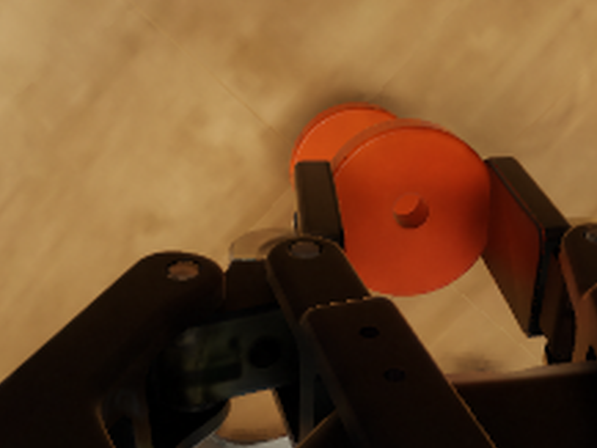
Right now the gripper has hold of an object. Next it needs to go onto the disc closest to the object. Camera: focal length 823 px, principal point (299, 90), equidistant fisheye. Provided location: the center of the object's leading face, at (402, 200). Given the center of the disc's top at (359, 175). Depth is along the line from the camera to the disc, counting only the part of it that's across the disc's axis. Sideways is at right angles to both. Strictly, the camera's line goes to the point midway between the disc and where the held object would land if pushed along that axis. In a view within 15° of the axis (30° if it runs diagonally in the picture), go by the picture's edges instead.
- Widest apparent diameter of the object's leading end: 170 px
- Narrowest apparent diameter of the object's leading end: 159 px
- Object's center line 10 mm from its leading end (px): (411, 214)
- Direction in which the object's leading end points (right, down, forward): [-0.05, -0.15, 0.99]
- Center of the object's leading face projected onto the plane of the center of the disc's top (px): (376, 155)
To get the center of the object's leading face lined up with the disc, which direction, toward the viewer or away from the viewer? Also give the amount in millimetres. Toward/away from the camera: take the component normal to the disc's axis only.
Away, 3 mm
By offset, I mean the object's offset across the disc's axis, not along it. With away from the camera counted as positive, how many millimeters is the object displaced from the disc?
-3 mm
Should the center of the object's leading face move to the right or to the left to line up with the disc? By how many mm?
Left, 6 mm
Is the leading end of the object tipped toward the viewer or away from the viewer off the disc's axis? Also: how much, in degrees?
0 degrees
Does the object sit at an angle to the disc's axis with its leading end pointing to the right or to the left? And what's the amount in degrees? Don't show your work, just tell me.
0 degrees
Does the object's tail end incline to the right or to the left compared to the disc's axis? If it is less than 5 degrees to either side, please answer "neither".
neither
